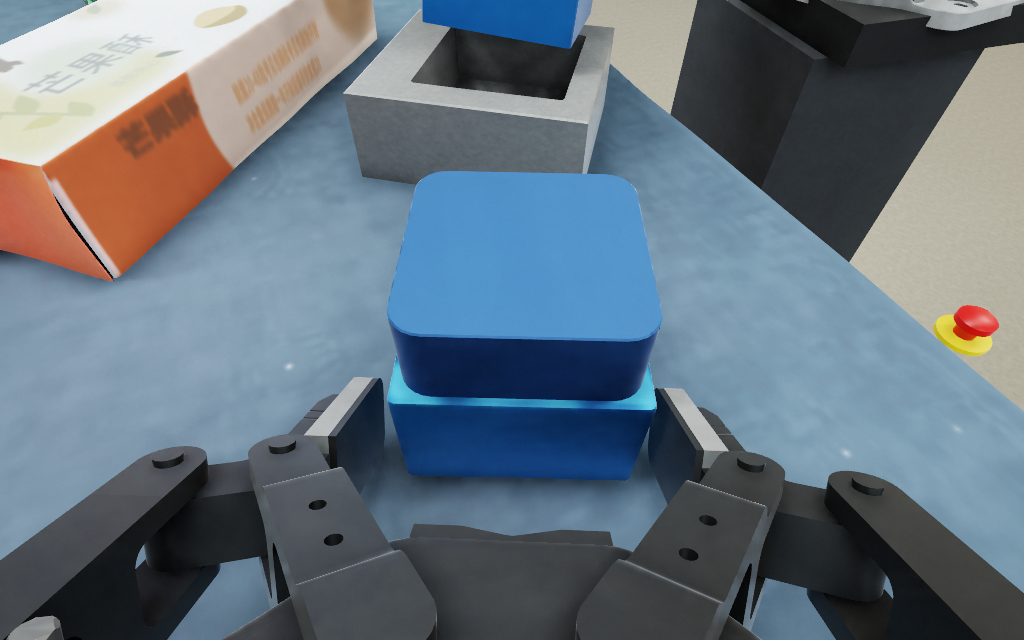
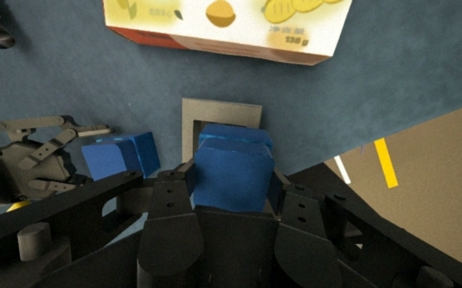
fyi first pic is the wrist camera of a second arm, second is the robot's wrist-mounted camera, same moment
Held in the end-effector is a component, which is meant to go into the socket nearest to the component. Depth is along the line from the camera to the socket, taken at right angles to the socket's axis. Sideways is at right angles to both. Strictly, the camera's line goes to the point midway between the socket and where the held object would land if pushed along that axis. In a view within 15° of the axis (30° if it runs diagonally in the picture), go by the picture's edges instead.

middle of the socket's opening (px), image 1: x=503, y=57
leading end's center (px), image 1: x=512, y=17
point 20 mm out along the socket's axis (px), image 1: x=503, y=8
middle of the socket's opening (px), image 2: x=217, y=148
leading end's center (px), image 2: x=233, y=153
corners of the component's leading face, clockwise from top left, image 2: x=207, y=122, x=266, y=129, x=255, y=179, x=204, y=173
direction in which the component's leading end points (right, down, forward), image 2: [0.04, -0.37, 0.93]
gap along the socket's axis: 9.1 mm
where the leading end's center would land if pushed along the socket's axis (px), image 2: x=234, y=150
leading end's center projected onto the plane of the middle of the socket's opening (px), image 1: x=512, y=38
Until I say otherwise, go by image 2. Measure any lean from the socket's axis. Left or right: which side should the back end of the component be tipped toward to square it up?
Left
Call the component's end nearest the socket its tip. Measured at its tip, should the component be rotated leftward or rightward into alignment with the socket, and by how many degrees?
Rightward, 8°
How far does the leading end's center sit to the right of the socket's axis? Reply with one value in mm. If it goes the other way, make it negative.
19.0
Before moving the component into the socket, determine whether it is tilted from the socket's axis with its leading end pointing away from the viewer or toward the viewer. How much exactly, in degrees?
1° toward
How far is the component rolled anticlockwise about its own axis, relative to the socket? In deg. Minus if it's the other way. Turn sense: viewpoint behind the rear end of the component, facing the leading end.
-1
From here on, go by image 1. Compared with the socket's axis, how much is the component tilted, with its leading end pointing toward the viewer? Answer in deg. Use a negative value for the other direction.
6
